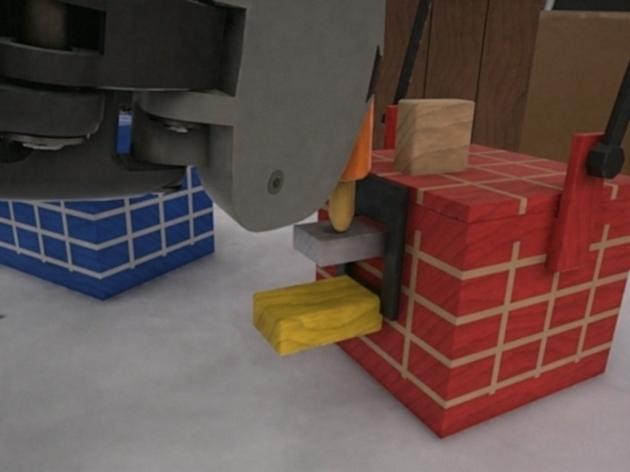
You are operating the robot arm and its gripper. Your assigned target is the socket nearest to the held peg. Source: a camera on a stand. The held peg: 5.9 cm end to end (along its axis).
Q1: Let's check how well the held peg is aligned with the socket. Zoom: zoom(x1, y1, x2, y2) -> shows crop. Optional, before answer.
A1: zoom(260, 140, 410, 290)
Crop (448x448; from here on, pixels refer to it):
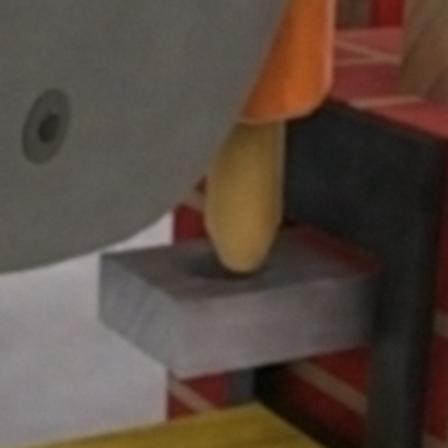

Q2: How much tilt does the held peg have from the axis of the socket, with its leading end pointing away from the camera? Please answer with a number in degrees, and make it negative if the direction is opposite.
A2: +7

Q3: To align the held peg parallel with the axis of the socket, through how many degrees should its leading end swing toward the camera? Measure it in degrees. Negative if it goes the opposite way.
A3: +7

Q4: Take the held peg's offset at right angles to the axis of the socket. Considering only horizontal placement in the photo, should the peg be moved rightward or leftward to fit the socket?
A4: It should be moved leftward.

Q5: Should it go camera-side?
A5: No.

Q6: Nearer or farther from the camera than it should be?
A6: nearer
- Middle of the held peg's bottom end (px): (242, 264)
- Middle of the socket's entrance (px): (224, 264)
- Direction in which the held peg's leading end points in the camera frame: [0.00, 0.90, 0.43]
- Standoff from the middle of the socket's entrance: 2.7 mm
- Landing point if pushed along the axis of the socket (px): (241, 294)
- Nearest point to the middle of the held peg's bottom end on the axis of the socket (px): (225, 236)
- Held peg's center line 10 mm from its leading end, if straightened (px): (247, 152)
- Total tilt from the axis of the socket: 7 deg
